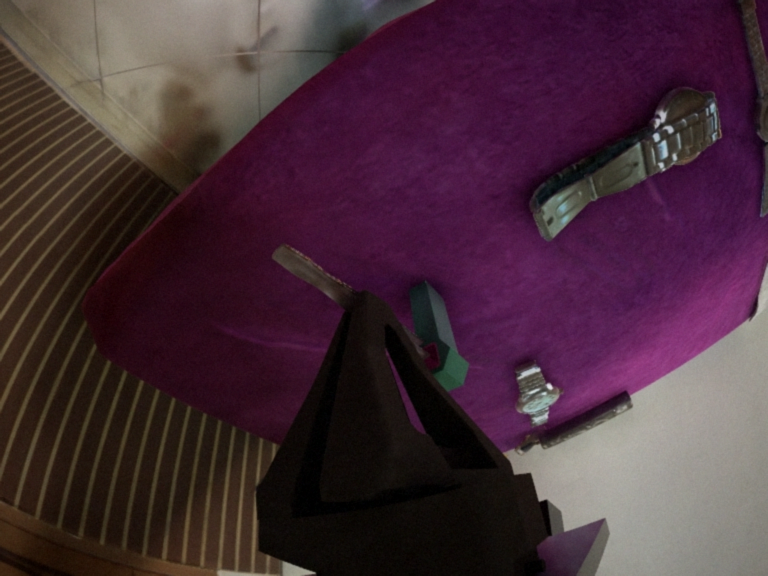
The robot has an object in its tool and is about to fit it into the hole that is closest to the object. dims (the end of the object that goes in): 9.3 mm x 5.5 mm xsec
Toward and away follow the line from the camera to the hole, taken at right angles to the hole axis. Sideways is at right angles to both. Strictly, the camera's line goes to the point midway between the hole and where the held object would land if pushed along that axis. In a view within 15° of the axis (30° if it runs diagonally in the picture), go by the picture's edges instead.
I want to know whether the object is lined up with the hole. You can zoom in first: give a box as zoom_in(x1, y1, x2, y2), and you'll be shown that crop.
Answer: zoom_in(380, 310, 480, 410)
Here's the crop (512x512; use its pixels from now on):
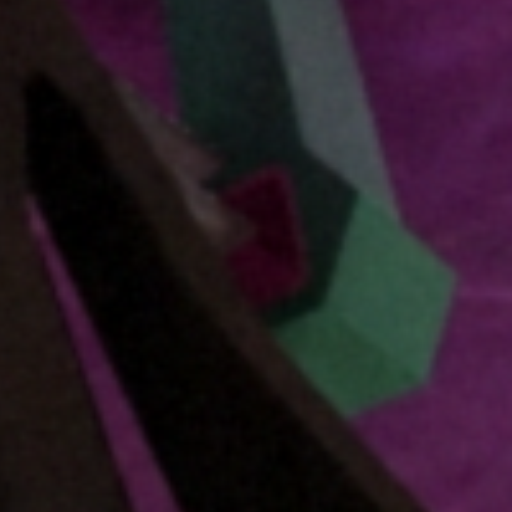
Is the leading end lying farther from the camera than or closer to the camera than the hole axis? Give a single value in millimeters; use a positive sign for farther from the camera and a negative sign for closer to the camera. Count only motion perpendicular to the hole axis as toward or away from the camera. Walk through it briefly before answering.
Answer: Leading end at (223, 210), hole at (254, 241)
Gap along the axis ≈ 1.9 mm
Pushed straight in, it lands at (234, 219)
Its miss has a component of 29.2 px farther from the camera
Scale that way ≈ 8.35 px/mm
Offset = 29.2 / 8.35 = 3.5 mm
=> 3.5
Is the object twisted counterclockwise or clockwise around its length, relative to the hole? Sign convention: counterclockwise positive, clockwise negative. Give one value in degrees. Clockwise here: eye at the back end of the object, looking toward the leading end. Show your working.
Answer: Across its leading end, its midline runs from (201, 226) to (245, 194)
Matched to the hole, that would run from (200, 222) to (246, 199)
So it's rolled about 11° counterclockwise
=> 11
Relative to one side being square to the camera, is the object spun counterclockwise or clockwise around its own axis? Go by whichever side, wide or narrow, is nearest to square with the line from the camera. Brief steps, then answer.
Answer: Across its leading end, its midline runs from (201, 226) to (245, 194)
Square to the camera, that would run from (207, 234) to (239, 187)
So it's rolled about 26° clockwise
=> Clockwise
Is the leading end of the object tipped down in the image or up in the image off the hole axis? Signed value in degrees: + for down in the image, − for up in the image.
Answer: -3
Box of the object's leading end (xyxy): [187, 158, 261, 264]
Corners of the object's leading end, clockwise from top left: (187, 189), (229, 158), (261, 232), (216, 264)
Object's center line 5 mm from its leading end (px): (190, 188)
